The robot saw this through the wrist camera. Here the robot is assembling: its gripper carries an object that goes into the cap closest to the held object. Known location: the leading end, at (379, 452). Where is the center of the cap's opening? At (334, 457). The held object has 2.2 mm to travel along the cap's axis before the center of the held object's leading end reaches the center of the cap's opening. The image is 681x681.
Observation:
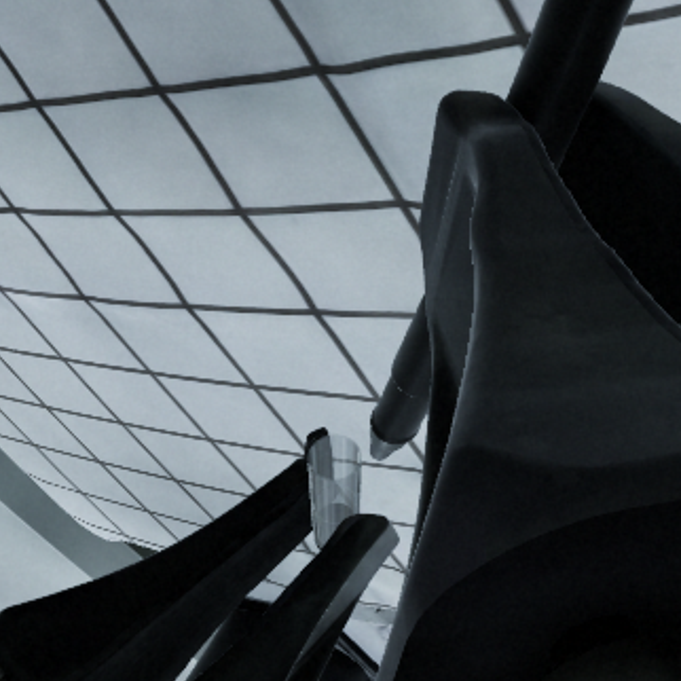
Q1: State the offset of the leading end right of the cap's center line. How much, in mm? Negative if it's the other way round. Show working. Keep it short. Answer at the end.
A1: Leading end at (379, 452), cap at (334, 457)
Gap along the axis ≈ 2.2 mm
Pushed straight in, it lands at (378, 457)
Its miss has a component of 44.3 px right
Scale that way ≈ 5.52 px/mm
Offset = 44.3 / 5.52 = 8.0 mm
=> 8.0
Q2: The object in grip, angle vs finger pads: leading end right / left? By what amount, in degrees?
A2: 0°
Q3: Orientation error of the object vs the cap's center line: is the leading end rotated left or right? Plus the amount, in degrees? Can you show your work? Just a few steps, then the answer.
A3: Leading end at (379, 452)
50 mm back along its center line: (439, 334)
If it were straight, that would be at (385, 307)
The difference has a component of 53.8 px right
At about 6.91 px/mm, that's 53.8 / 6.91 = 7.8 mm
Its tail end leans asin(7.8 / 50) = 9° that way, so its leading end points left
=> Left, 9°
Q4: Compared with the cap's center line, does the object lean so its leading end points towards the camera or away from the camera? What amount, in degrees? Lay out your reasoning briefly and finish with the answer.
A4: Leading end at (379, 452)
50 mm back along its center line: (439, 334)
If it were straight, that would be at (385, 307)
The difference has a component of 26.0 px towards the camera
At about 5.72 px/mm, that's 26.0 / 5.72 = 4.5 mm
Its tail end leans asin(4.5 / 50) = 5° that way, so its leading end points away from the camera
=> Away, 5°
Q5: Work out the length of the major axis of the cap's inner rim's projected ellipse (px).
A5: 50 px
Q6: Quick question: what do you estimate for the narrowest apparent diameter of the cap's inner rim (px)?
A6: 43 px
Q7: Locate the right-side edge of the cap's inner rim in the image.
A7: (359, 457)
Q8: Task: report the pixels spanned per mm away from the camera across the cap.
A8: 4.8
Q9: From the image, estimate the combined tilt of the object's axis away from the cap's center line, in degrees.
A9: 10°
